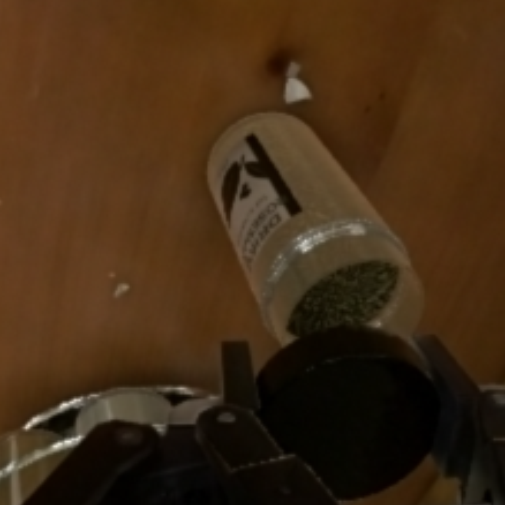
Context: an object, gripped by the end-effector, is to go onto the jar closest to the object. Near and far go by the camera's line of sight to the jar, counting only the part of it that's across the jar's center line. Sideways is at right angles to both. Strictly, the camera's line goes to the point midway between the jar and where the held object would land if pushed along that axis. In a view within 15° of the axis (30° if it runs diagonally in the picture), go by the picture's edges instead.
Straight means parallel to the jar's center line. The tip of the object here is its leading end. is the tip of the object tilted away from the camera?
yes
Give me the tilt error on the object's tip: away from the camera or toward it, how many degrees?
Away from the camera, 12°
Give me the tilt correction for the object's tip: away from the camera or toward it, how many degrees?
Toward the camera, 12°
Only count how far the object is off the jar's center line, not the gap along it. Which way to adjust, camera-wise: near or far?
Near.
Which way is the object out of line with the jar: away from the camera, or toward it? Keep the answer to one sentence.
It is out of line away from the camera.
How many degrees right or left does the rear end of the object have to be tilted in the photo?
4° right.
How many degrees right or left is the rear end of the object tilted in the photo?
4° left.
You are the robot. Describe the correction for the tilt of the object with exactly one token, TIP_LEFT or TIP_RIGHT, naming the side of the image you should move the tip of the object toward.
TIP_LEFT
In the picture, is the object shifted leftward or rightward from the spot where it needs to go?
It's shifted leftward.
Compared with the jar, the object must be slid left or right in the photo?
Right
